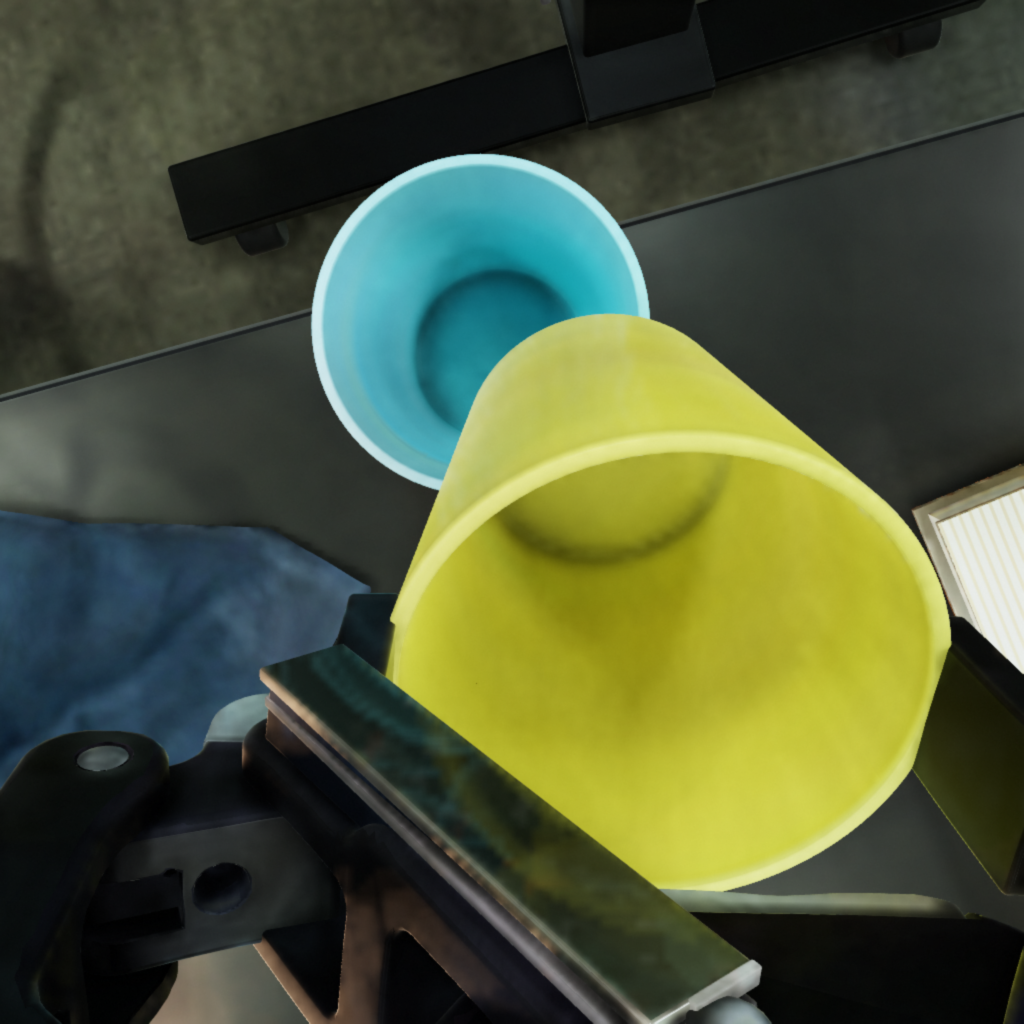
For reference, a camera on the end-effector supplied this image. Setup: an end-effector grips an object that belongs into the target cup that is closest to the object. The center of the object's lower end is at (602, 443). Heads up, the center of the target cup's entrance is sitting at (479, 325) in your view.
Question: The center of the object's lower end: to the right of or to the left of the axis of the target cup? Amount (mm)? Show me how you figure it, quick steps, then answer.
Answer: Leading end at (602, 443), target cup at (479, 325)
Gap along the axis ≈ 31.6 mm
Pushed straight in, it lands at (597, 444)
Its miss has a component of 118.8 px right
Scale that way ≈ 4.33 px/mm
Offset = 118.8 / 4.33 = 27.4 mm
=> Right, 27.4 mm
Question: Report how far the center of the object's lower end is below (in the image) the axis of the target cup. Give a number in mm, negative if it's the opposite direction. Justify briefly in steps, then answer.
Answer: Leading end at (602, 443), target cup at (479, 325)
Gap along the axis ≈ 31.6 mm
Pushed straight in, it lands at (597, 444)
Its miss has a component of 119.3 px toward the bottom of the picture
Scale that way ≈ 4.35 px/mm
Offset = 119.3 / 4.35 = 27.4 mm
=> 27.4
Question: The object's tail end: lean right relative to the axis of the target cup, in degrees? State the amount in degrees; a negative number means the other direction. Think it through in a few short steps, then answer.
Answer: Leading end at (602, 443)
50 mm back along its center line: (633, 570)
If it were straight, that would be at (612, 440)
The difference has a component of 23.5 px right
At about 6.21 px/mm, that's 23.5 / 6.21 = 3.8 mm
Its tail end leans asin(3.8 / 50) = 4° that way, so its leading end points left
=> 4
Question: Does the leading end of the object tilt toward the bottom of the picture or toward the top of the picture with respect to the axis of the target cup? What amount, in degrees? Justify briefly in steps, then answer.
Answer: Leading end at (602, 443)
50 mm back along its center line: (633, 570)
If it were straight, that would be at (612, 440)
The difference has a component of 130.8 px toward the bottom of the picture
At about 6.19 px/mm, that's 130.8 / 6.19 = 21.1 mm
Its tail end leans asin(21.1 / 50) = 25° that way, so its leading end points toward the top of the picture
=> Up, 25°
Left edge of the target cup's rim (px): (320, 326)
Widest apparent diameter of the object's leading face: 274 px
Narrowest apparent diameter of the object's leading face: 247 px
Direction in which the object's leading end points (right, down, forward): [-0.03, -0.47, 0.88]
